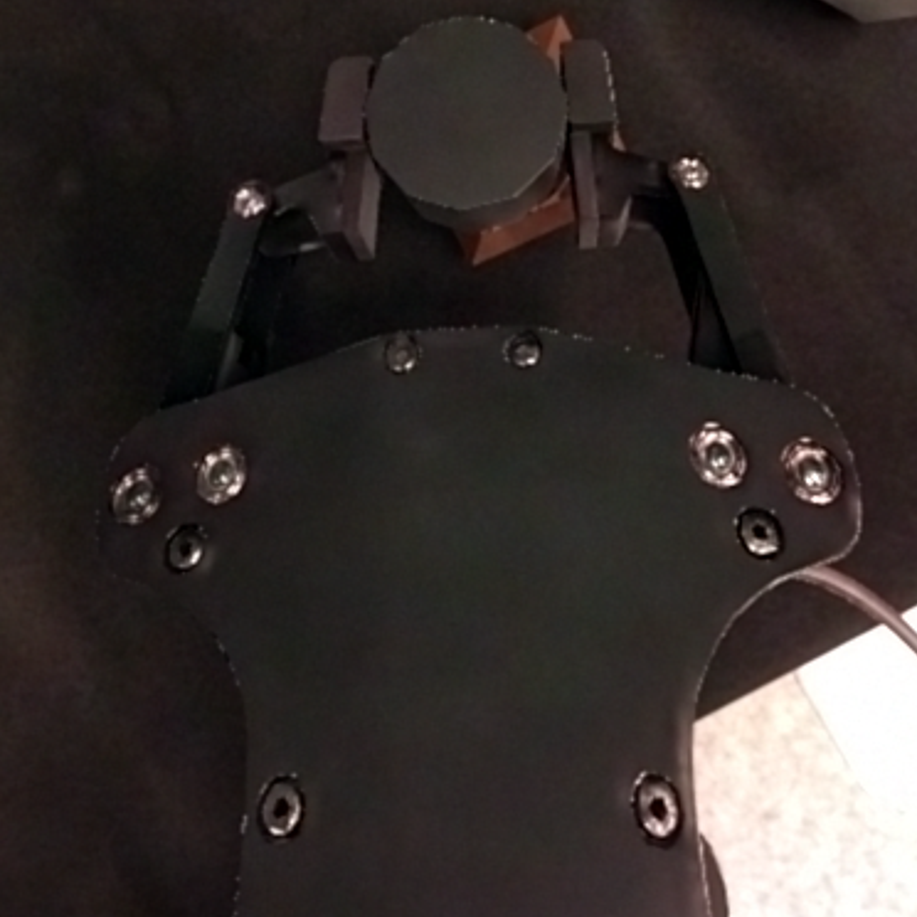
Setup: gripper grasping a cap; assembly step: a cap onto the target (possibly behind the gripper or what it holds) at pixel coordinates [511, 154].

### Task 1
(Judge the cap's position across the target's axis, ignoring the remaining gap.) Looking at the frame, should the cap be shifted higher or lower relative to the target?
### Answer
Lower
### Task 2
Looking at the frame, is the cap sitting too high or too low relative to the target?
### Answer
Too high
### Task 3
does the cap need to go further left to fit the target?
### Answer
no
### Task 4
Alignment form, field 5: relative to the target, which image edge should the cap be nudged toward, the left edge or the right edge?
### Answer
Right edge
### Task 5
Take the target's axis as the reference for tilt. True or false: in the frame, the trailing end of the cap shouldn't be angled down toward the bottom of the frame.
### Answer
False
